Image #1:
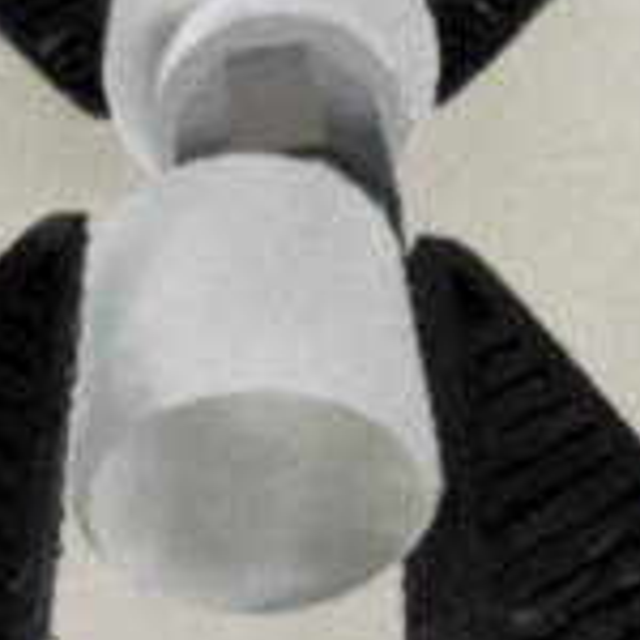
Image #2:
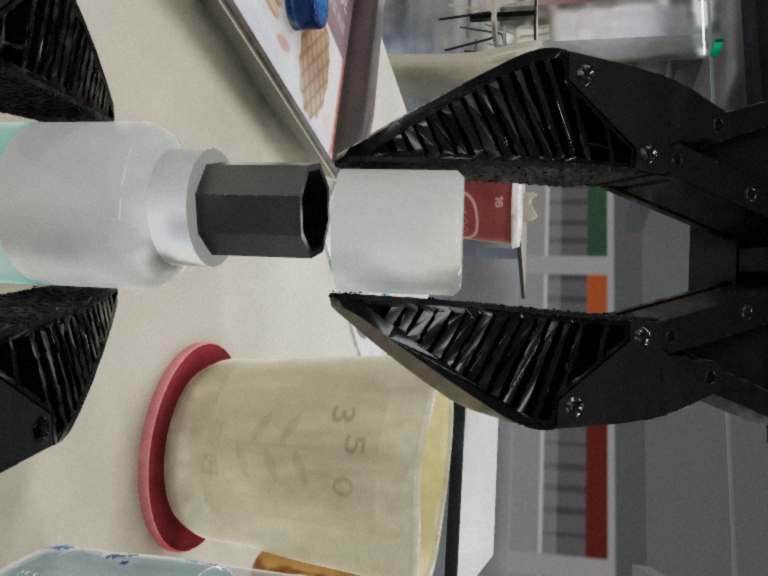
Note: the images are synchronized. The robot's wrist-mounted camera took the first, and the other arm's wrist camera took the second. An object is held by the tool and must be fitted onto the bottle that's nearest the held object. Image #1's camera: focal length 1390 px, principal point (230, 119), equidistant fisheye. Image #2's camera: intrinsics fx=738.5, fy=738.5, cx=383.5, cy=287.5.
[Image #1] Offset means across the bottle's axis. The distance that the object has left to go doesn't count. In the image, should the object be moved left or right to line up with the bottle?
Right

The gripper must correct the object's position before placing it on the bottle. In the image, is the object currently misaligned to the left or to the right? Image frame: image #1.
To the left

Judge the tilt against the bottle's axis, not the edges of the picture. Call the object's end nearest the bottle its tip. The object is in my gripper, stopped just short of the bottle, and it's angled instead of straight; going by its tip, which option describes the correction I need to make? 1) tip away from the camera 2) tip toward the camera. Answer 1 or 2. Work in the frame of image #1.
1

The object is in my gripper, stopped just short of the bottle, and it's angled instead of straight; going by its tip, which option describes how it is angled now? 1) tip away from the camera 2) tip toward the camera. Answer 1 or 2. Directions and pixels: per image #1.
2
